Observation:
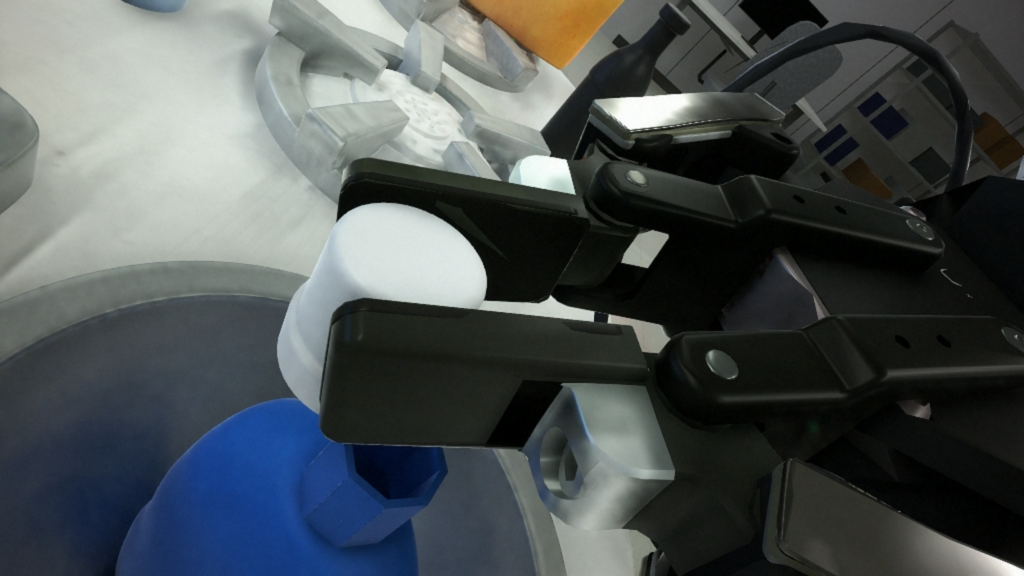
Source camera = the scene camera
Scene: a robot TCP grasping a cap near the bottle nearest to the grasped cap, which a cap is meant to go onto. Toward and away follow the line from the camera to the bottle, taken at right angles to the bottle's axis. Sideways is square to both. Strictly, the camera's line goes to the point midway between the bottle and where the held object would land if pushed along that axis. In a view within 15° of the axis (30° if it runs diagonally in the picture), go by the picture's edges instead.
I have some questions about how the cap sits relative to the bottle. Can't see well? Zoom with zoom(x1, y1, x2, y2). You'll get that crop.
zoom(10, 86, 500, 576)
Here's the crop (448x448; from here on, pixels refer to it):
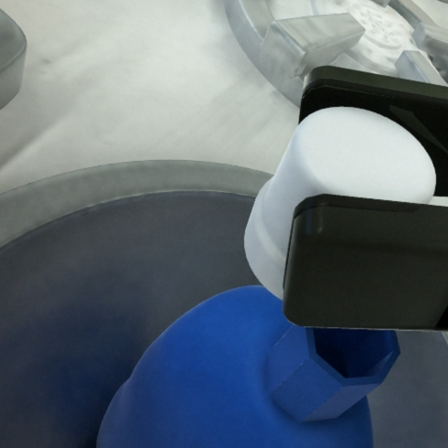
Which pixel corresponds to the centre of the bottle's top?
[354, 334]
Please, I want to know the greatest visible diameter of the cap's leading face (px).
154 px
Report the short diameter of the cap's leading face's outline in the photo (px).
119 px
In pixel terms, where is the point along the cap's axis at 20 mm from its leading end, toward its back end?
[363, 167]
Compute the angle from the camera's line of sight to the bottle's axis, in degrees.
37.5°
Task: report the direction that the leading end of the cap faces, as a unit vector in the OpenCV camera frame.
[-0.45, 0.66, 0.60]
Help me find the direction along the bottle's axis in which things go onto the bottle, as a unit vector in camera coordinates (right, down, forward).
[-0.59, 0.58, 0.56]
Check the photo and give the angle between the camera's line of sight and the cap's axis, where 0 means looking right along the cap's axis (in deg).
39.8°
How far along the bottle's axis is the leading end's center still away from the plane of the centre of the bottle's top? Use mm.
13.1 mm
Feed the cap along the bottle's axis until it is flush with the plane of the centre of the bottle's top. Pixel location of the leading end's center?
[291, 285]
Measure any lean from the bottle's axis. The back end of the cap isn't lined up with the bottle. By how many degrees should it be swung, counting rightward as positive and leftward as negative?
+8.9°
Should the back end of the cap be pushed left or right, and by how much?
Right, 8.9°
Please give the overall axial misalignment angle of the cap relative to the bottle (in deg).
9.7°
